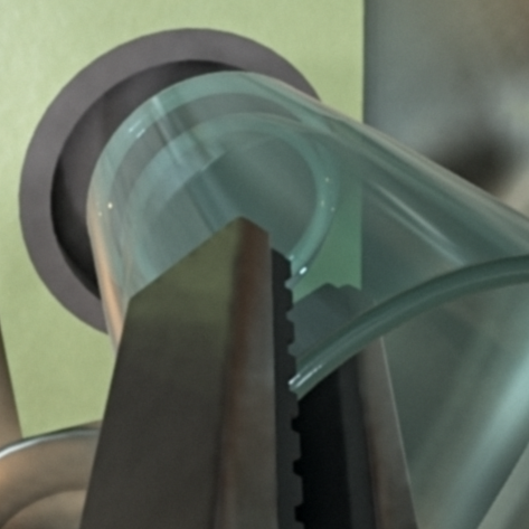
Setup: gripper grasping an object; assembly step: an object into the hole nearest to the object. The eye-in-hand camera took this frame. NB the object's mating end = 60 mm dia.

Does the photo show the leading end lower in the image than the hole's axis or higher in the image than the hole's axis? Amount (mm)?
1 mm higher
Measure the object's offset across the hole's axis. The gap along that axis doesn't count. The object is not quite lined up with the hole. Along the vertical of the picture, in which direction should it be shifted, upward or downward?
Downward
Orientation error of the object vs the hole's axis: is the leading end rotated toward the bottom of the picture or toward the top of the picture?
up
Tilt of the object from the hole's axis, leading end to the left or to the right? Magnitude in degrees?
1° left
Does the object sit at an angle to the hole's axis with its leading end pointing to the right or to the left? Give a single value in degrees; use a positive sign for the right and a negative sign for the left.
-1
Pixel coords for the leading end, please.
(216, 196)
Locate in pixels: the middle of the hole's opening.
(190, 198)
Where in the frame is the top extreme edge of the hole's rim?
(186, 59)
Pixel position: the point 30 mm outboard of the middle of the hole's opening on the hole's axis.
(233, 247)
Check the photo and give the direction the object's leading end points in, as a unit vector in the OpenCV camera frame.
[-0.34, -0.47, 0.81]
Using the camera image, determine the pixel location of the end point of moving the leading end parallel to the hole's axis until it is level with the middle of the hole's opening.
(210, 190)
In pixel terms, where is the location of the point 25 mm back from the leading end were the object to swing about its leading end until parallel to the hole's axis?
(256, 236)
